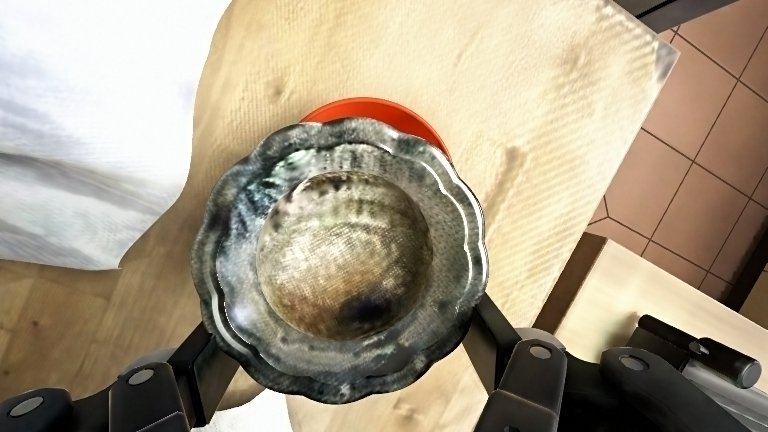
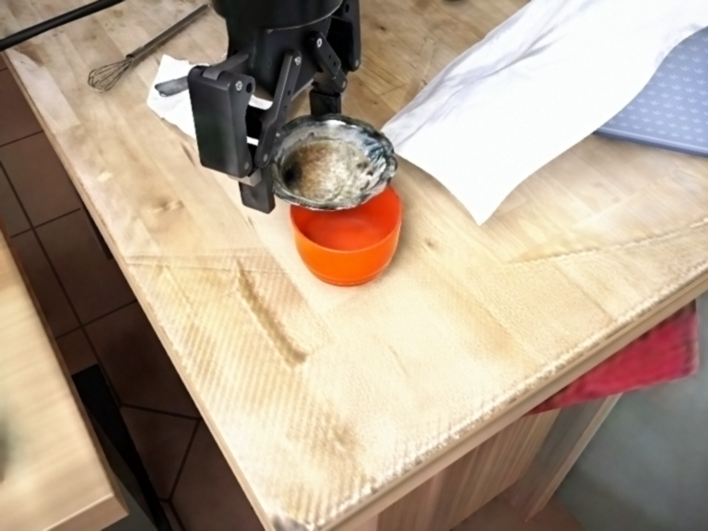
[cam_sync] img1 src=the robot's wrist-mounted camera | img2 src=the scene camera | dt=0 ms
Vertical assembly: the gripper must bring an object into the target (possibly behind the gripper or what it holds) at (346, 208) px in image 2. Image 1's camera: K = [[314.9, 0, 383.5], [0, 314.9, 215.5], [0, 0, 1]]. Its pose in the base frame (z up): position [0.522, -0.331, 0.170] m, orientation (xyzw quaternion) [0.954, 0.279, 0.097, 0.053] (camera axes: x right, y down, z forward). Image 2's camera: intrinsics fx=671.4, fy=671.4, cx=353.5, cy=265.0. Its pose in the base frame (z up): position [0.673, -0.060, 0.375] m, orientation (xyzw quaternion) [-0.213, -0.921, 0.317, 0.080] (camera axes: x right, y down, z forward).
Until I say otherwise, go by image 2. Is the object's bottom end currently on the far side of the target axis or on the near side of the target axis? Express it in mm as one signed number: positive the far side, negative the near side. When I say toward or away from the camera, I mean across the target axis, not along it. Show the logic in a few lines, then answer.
Leading end at (327, 189), target at (346, 208)
Gap along the axis ≈ 0.7 mm
Pushed straight in, it lands at (327, 190)
Its miss has a component of 18.8 px to the far side
Scale that way ≈ 1.08 px/mm
Offset = 18.8 / 1.08 = 17.4 mm
Answer: 17.4
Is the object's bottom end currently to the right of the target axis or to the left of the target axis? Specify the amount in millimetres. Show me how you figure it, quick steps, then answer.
Leading end at (327, 189), target at (346, 208)
Gap along the axis ≈ 0.7 mm
Pushed straight in, it lands at (327, 190)
Its miss has a component of 18.1 px left
Scale that way ≈ 1.49 px/mm
Offset = 18.1 / 1.49 = 12.1 mm
Answer: left, 12.1 mm
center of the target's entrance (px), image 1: (367, 196)
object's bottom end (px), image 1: (346, 246)
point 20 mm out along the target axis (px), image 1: (373, 202)
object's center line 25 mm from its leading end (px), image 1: (348, 264)
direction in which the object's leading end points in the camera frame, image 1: [-0.14, -0.14, 0.98]
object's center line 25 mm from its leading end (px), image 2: (327, 161)
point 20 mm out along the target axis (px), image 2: (346, 187)
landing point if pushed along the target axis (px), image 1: (346, 245)
